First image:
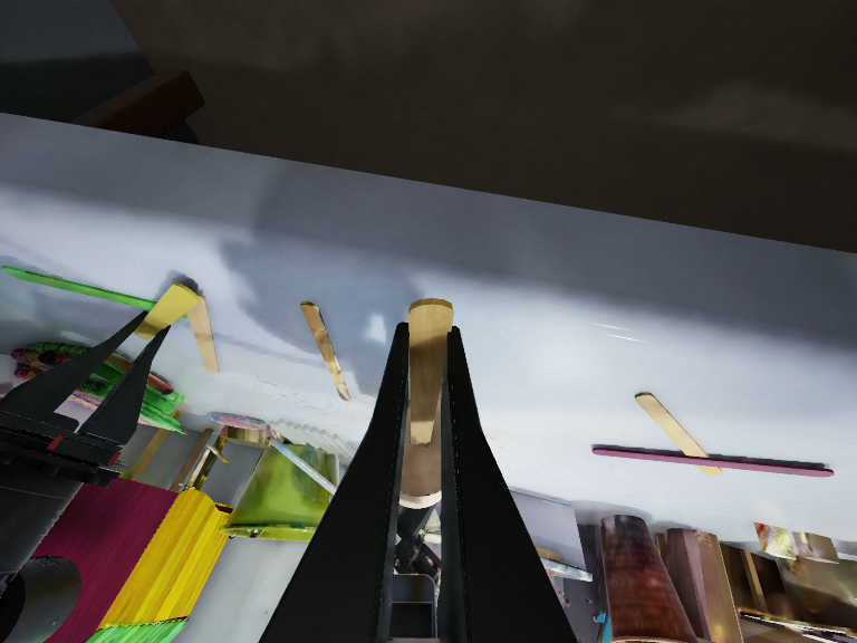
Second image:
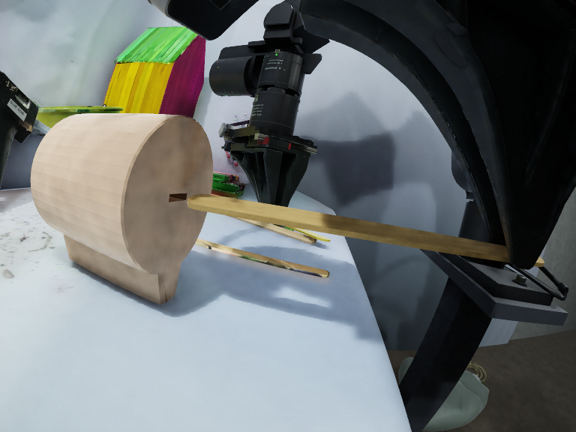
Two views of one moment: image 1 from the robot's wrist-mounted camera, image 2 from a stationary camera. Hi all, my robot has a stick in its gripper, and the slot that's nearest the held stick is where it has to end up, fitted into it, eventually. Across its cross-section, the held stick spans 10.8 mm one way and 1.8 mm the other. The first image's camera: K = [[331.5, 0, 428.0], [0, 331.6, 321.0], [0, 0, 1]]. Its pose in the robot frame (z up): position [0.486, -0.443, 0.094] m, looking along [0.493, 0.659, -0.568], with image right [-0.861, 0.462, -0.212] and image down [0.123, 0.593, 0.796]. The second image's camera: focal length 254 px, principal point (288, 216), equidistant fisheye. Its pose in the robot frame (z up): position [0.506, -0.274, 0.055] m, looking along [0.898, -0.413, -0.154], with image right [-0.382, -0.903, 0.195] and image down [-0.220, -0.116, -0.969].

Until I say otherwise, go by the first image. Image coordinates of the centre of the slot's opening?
(419, 443)

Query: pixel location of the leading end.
(420, 441)

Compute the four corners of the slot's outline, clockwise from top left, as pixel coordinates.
(410, 438), (429, 443), (428, 447), (409, 442)

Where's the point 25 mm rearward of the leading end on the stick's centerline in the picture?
(421, 430)

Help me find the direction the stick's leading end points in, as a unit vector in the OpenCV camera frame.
[-0.04, 0.53, 0.84]

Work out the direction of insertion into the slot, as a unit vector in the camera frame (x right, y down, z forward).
[-0.05, 0.57, 0.82]

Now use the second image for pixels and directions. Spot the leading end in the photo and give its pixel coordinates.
(189, 199)

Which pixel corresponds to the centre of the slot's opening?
(178, 197)

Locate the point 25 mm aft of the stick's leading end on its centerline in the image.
(259, 211)

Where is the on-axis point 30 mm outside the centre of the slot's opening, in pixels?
(258, 215)

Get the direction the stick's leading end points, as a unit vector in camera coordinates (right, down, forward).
[-0.98, -0.17, 0.12]

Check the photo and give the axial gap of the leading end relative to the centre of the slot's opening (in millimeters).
5.1

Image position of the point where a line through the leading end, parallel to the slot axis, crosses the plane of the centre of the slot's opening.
(177, 196)

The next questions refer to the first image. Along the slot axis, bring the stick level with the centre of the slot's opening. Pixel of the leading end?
(420, 443)

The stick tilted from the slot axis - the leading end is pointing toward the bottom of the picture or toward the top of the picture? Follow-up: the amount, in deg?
2.5 degrees up

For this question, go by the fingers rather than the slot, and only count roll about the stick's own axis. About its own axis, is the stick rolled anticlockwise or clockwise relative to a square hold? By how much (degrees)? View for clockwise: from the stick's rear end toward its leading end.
2.5 degrees anticlockwise

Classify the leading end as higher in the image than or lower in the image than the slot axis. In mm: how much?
0.4 mm lower

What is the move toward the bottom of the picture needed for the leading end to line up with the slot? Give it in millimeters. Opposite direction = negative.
-0.4

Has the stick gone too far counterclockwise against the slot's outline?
Yes

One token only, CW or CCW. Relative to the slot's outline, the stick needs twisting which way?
CW

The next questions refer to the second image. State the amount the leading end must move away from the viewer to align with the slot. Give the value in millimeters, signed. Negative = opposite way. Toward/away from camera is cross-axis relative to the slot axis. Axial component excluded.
0.5
